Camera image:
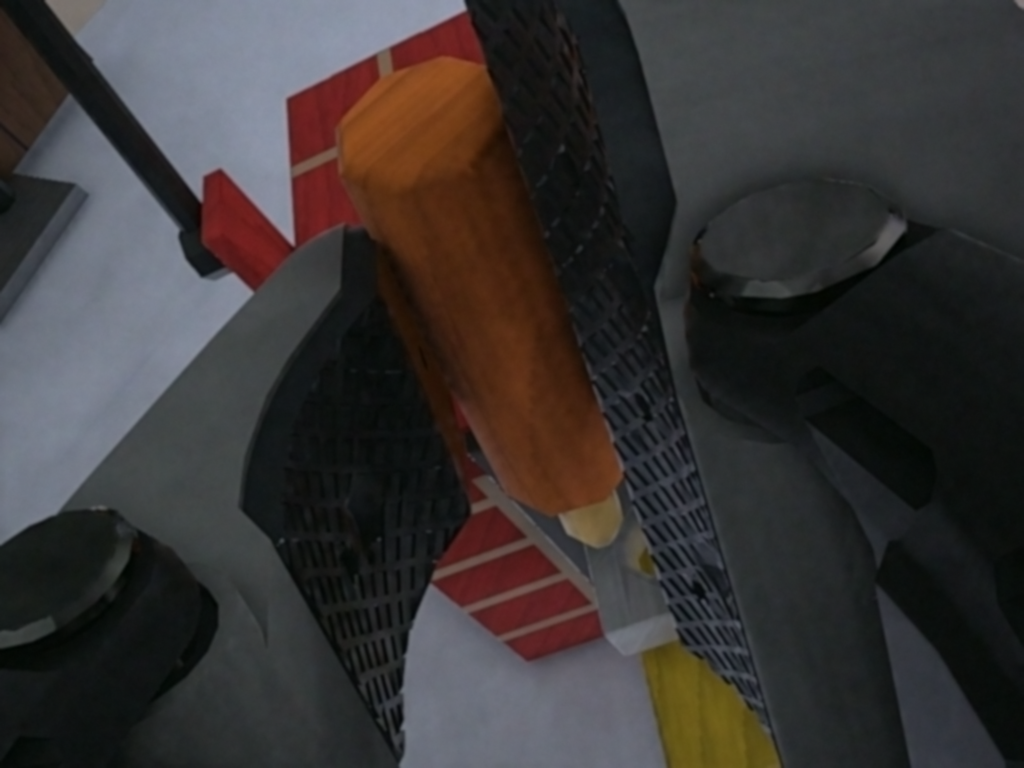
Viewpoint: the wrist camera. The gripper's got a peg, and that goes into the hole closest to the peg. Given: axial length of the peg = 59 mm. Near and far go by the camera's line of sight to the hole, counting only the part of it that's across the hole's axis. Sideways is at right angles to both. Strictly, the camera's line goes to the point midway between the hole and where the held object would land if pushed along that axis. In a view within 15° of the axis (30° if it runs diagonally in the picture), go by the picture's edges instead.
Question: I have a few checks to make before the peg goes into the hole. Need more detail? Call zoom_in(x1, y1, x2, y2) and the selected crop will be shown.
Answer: zoom_in(420, 340, 730, 650)
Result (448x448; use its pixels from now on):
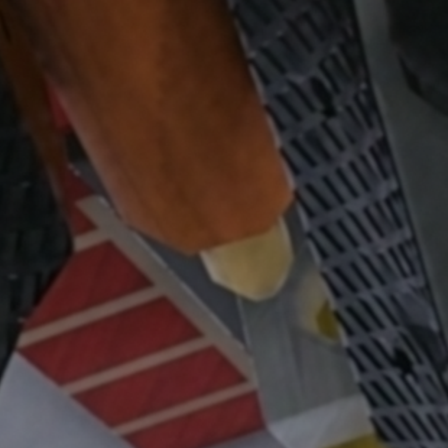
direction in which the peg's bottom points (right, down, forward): [0.27, 0.59, 0.76]
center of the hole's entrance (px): (338, 288)
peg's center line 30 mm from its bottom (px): (156, 38)
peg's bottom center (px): (261, 282)
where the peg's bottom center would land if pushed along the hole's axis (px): (288, 313)
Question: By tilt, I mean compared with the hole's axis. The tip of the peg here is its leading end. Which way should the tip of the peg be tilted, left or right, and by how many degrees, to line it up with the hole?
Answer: Right, 9.5 degrees
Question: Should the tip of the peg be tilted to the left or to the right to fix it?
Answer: The tip should be tilted to the right.
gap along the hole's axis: 6.0 mm
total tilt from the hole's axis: 9.5°
